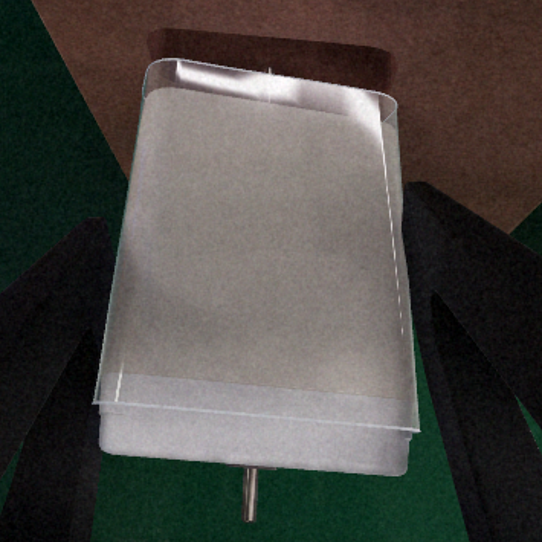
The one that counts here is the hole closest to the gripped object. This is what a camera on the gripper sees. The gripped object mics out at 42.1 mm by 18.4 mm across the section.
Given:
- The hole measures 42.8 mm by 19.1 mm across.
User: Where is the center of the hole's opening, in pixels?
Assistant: (269, 67)
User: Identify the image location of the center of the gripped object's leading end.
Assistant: (269, 69)
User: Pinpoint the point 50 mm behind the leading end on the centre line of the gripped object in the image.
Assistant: (254, 394)
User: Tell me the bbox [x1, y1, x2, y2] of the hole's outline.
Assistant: [146, 28, 398, 101]
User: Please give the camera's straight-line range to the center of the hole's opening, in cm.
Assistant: 11.1 cm
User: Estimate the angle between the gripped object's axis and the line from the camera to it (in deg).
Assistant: 60°
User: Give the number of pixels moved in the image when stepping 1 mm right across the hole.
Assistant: 5.7
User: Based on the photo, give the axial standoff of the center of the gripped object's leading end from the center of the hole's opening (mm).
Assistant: 0.5 mm
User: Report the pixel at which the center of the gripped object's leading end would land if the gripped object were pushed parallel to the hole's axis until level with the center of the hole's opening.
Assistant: (269, 66)
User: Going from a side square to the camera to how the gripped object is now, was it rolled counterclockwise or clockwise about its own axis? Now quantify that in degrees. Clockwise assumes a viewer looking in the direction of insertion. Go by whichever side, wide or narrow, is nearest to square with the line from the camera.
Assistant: clockwise, 13°
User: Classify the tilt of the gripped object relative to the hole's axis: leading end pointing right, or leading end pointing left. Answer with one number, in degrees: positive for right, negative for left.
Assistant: -4
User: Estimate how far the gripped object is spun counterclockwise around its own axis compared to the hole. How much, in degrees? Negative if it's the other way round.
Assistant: -15
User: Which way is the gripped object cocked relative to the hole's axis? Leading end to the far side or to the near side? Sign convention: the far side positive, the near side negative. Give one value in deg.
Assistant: 0
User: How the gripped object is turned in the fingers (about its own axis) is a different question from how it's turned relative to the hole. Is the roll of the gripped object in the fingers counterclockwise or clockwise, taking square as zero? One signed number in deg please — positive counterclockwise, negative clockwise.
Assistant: -15
